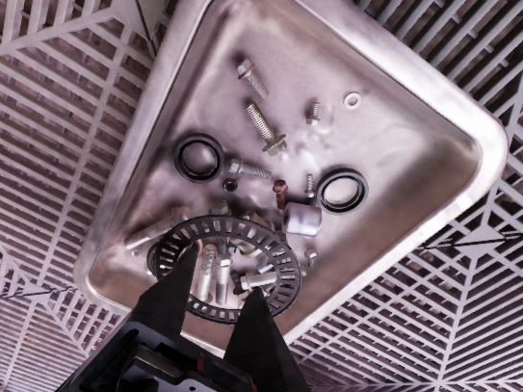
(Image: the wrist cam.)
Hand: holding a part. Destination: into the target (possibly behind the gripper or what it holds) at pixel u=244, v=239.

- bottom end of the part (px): (225, 275)
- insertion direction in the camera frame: [0.10, -0.58, 0.81]
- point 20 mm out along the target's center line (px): (243, 259)
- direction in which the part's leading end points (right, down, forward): [0.18, -0.59, 0.79]
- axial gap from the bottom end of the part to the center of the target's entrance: 2.32 cm
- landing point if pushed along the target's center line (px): (227, 252)
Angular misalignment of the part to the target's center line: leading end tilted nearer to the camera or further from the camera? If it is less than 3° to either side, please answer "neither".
neither
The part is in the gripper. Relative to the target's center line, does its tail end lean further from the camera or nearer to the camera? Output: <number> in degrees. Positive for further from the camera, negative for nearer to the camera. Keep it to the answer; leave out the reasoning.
1
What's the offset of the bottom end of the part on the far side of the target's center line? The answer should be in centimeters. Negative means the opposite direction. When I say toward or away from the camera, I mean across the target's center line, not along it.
1.21
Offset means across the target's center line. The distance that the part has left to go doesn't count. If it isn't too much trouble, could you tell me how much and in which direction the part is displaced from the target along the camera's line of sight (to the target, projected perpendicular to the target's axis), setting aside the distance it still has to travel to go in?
12.1 mm away from the camera
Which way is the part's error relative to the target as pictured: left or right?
Left
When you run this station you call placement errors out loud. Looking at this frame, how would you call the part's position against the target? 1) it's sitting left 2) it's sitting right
1
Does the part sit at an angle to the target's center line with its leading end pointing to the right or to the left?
right
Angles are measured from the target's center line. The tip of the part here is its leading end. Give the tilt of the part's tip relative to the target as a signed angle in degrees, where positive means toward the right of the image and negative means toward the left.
+4°
